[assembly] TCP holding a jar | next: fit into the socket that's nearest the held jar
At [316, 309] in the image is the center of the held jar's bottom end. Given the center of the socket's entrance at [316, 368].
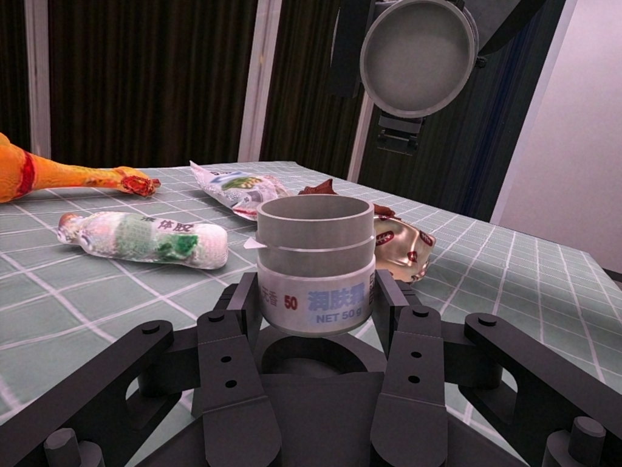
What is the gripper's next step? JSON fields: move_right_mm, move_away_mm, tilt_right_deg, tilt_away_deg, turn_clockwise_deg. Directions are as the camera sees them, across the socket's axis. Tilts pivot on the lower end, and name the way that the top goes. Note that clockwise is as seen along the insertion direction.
{"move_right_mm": 6.3, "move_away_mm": 0.1, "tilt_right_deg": 13, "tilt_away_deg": 1, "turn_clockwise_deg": 0}
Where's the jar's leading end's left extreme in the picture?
[264, 305]
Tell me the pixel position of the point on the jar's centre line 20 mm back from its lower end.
[316, 266]
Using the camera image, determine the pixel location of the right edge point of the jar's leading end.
[371, 312]
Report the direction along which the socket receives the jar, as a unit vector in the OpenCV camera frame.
[-0.20, 0.93, 0.30]
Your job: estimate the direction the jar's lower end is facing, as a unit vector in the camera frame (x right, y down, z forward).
[0.02, 0.95, 0.30]
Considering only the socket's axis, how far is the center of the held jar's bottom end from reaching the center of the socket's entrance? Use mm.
29.6 mm
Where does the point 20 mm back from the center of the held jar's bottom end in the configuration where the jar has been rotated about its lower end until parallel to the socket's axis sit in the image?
[326, 267]
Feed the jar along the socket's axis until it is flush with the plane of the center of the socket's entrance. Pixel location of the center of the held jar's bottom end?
[303, 365]
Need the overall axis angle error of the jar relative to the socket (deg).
13
